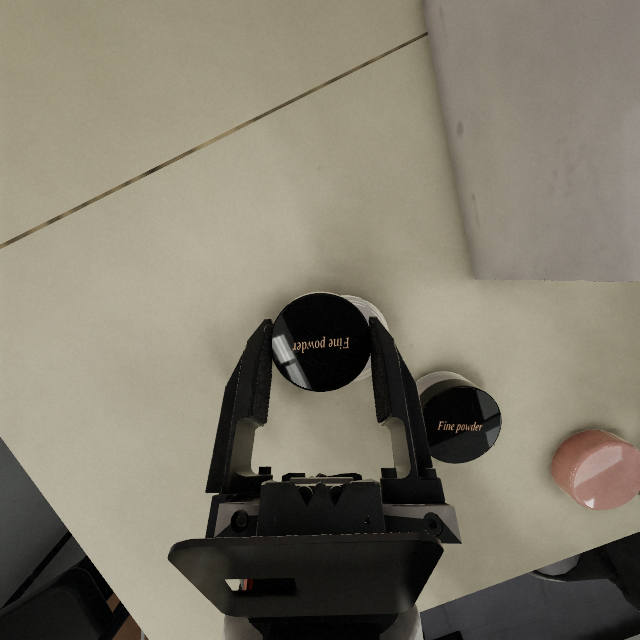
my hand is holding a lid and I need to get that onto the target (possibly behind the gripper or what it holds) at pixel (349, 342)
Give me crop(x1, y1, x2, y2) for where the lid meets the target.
crop(200, 220, 440, 460)
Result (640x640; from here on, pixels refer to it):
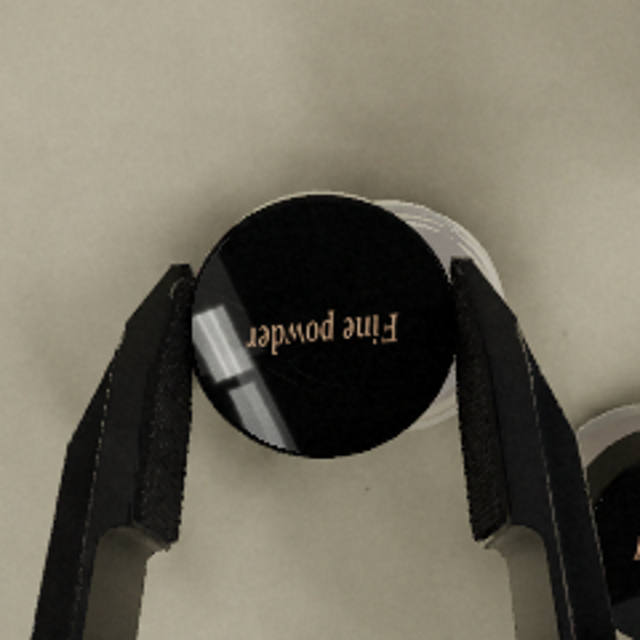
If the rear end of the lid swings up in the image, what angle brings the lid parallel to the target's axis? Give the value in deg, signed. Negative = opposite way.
0
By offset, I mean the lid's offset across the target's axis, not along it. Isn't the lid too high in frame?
Yes
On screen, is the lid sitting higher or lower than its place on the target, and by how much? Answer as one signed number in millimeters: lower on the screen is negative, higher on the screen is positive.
+4 mm
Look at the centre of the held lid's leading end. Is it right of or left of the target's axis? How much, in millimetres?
Left, 17 mm
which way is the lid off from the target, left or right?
left
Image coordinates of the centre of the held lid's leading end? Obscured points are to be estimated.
(321, 317)
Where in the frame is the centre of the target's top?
(397, 327)
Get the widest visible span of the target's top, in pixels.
224 px
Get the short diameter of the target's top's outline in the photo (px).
213 px
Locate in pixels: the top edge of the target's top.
(400, 216)
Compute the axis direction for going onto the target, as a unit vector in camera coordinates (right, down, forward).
[-0.02, -0.17, 0.99]
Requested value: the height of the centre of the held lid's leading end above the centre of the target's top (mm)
6 mm
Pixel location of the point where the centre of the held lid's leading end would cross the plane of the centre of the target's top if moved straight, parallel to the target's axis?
(320, 310)
